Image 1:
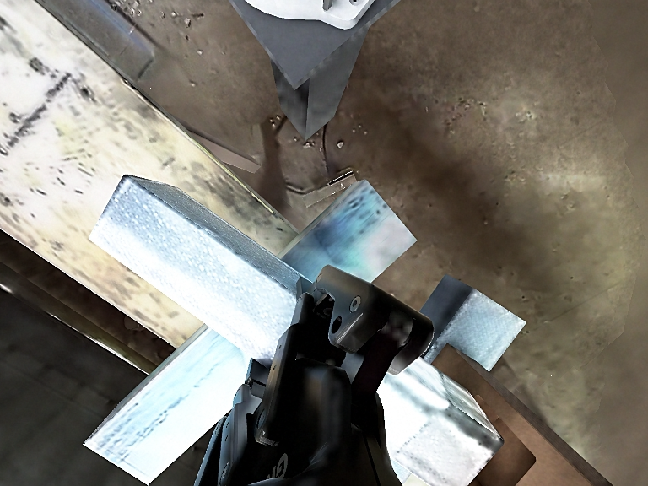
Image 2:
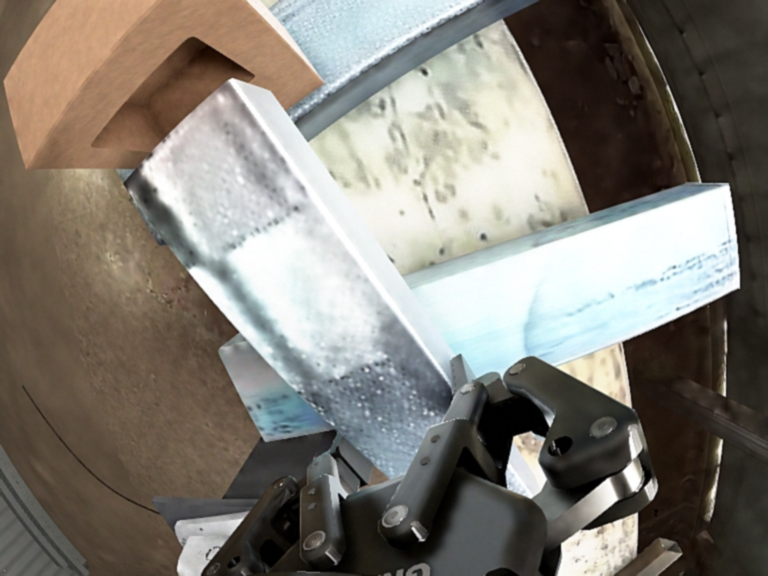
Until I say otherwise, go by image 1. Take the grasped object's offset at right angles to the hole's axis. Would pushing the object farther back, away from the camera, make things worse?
Yes
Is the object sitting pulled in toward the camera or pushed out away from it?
Pushed out away from the camera, 4.5 mm.
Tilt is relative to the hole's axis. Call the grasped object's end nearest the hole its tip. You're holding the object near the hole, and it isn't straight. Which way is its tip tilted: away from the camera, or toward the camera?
toward
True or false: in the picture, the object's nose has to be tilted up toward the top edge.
True
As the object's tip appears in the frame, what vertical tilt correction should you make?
Tip tilted up
